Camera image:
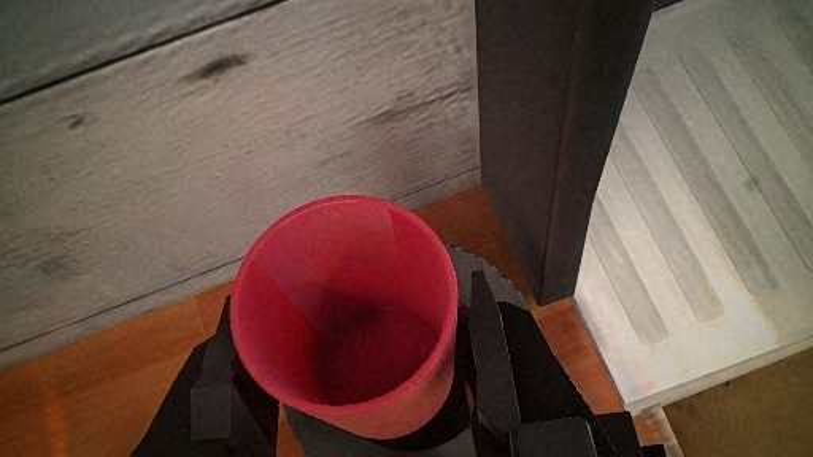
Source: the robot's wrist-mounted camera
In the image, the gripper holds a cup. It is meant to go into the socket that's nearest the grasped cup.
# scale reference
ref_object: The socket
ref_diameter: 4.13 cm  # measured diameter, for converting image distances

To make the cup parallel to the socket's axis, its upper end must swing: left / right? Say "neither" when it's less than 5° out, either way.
neither

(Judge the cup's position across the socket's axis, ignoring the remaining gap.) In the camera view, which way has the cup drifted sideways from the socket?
To the left

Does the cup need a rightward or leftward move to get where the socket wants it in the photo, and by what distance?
Rightward, 5.8 mm

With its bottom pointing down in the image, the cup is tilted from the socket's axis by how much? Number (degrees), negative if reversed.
3

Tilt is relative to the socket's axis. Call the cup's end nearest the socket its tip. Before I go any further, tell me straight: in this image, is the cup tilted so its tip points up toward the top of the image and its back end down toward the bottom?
No

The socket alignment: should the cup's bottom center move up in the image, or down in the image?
up

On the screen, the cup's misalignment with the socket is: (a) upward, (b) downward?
(b) downward
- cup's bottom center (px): [384, 368]
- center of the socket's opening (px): [410, 365]
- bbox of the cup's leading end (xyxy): [316, 302, 454, 439]
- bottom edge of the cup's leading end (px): [383, 440]

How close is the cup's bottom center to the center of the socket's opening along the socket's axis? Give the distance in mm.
Can't tell exactly from nearly end-on: roughly 0 to 19 mm. A side view would settle it.
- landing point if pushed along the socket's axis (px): [387, 371]
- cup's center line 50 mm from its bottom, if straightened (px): [348, 319]
